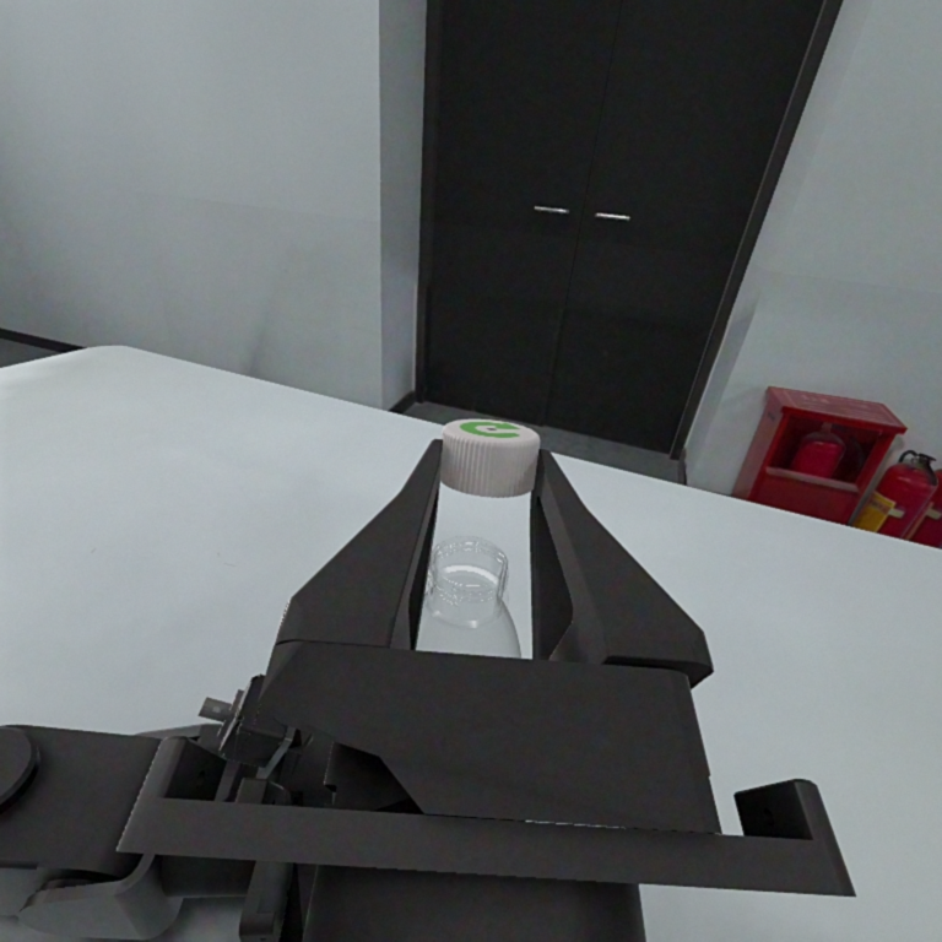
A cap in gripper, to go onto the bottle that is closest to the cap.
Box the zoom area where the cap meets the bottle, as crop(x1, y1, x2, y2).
crop(370, 410, 650, 690)
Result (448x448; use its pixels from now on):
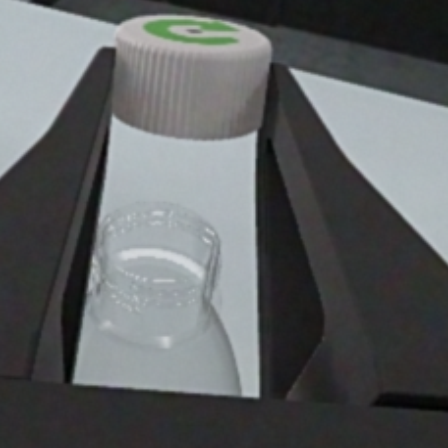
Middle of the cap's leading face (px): (185, 111)
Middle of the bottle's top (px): (158, 239)
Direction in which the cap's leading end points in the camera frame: [-0.09, 0.95, 0.31]
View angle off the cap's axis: 71°
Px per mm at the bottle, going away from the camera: 3.0
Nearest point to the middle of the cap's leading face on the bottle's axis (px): (171, 121)
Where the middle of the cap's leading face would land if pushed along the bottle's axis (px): (171, 227)

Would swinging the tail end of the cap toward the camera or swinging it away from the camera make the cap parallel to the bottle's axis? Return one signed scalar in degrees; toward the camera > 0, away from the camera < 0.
12

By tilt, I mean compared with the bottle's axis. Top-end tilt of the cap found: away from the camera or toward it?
The top end is tilted 12° away from the camera.

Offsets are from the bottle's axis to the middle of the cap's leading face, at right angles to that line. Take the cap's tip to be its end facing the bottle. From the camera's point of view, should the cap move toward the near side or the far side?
Toward the near side.

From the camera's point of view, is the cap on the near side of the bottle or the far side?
The far side.
